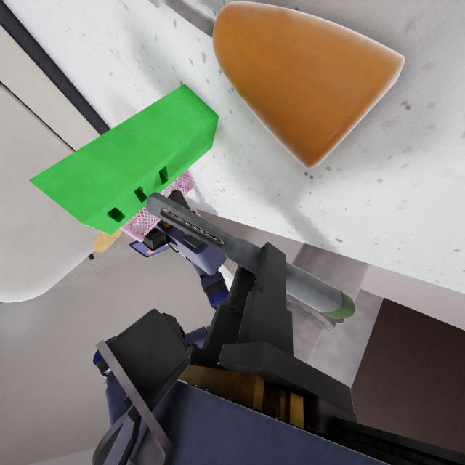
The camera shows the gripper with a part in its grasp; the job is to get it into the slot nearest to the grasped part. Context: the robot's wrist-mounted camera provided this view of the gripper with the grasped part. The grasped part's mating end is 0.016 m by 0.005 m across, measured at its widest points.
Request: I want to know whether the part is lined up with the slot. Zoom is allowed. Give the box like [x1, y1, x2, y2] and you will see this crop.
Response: [110, 160, 230, 280]
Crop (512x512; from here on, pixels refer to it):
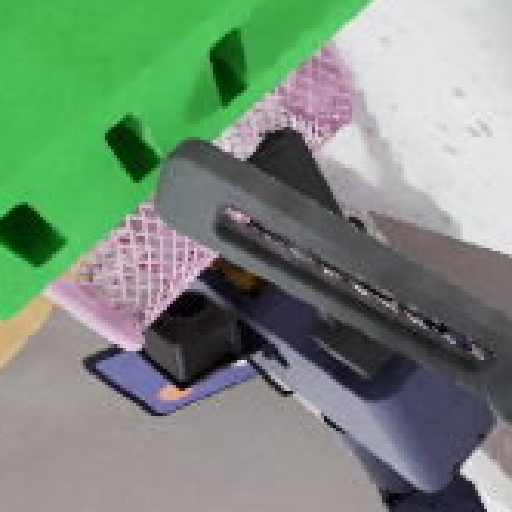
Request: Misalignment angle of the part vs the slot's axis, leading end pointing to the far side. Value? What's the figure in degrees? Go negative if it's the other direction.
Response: -10
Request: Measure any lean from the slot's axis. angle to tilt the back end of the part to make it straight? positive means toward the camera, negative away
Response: +10°
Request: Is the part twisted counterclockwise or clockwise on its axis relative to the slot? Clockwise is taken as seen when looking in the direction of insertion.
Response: clockwise
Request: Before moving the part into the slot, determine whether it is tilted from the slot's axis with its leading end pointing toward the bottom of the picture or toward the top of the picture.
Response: down
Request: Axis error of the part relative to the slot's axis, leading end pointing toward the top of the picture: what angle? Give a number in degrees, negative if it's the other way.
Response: -12
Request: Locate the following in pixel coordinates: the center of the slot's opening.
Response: (136, 148)
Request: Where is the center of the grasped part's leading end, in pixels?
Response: (164, 172)
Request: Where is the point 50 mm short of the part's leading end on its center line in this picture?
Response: (472, 345)
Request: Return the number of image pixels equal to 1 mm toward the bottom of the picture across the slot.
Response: 7.5
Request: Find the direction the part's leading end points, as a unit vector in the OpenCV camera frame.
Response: [-0.83, -0.49, -0.27]
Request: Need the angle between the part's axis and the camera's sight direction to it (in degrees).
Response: 77°
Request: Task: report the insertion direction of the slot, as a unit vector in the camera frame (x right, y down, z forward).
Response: [-0.75, -0.65, -0.08]
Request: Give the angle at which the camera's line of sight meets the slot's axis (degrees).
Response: 65°
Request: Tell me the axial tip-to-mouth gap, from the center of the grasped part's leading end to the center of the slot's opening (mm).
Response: 4.9 mm
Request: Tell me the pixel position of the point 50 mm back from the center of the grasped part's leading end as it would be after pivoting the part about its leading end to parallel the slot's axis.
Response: (440, 407)
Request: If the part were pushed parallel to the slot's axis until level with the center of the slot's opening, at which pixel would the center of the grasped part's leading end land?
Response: (136, 148)
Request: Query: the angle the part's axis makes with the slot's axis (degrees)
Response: 15°
